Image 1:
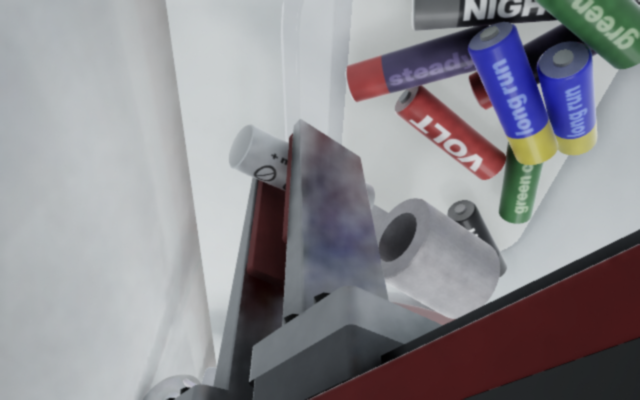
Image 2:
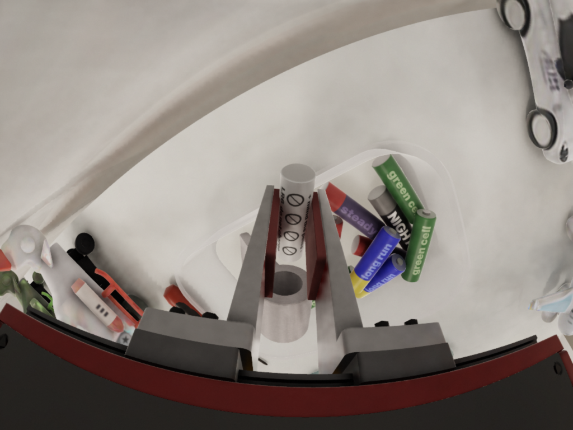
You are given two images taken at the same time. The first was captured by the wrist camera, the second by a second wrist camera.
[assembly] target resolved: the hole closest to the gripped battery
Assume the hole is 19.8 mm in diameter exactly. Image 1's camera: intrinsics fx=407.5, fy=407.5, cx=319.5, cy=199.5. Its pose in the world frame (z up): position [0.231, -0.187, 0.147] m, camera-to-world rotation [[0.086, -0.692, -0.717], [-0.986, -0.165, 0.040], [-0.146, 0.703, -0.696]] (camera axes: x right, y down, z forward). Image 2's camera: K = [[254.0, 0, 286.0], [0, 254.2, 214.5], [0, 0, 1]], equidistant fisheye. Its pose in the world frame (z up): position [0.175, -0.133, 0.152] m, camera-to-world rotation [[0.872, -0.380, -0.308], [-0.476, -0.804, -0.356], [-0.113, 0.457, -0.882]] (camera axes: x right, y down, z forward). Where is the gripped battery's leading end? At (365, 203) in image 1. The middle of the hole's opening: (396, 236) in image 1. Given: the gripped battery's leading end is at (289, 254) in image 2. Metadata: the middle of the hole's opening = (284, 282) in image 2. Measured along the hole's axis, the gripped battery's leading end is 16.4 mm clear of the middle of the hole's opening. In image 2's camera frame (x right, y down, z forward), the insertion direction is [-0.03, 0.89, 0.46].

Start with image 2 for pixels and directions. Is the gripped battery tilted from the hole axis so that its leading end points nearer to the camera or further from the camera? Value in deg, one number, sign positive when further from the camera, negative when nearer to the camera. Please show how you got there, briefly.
If it were straight, the gripped battery would be seen about 54° from end-on
It's seen about 39° from end-on
Its tail end leans 54 - 39 = 15° nearer to the camera, so its leading end points further from the camera
So: 15
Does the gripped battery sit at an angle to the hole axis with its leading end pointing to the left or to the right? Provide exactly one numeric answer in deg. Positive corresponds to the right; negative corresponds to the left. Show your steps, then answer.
Leading end at (289, 254)
50 mm back along its center line: (298, 171)
If it were straight, that would be at (293, 159)
The difference has a component of 5.2 px to the right
At about 2.44 px/mm, that's 5.2 / 2.44 = 2.1 mm
Its tail end leans asin(2.1 / 50) = 2° that way, so its leading end points to the left
So: -2
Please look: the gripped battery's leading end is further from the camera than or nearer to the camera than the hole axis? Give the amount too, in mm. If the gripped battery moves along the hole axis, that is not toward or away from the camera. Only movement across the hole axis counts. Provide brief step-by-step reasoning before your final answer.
Image 2: leading end at (289, 254), hole at (284, 282)
Image 1: leading end at (365, 203), hole at (396, 236)
Let g be the gap along the axis, d the offset away from image 2's camera, and s the offset to the right in image 2
s ≈ 1.8 mm
In image 2 it looks 15.0 mm out along the axis: 0.73 g + 0.68 d - 0.01 s = 15.0
In image 1 it looks -4.1 mm across the axis (down is positive): -0.59 d - 0.81 s = -4.1
Solving: g = 16.4 mm, d = 4.5 mm
So: 4.5 mm further
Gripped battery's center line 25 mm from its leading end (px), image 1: (308, 177)
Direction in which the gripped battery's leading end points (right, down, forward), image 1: [0.78, 0.34, 0.53]
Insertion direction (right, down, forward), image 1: [0.81, 0.49, 0.33]
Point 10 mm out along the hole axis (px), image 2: (285, 268)
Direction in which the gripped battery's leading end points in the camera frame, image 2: [-0.07, 0.74, 0.67]
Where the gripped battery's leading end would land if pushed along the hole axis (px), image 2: (288, 277)
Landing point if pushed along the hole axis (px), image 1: (399, 225)
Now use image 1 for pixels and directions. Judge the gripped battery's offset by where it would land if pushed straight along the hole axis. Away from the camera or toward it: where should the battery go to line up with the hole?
Toward it
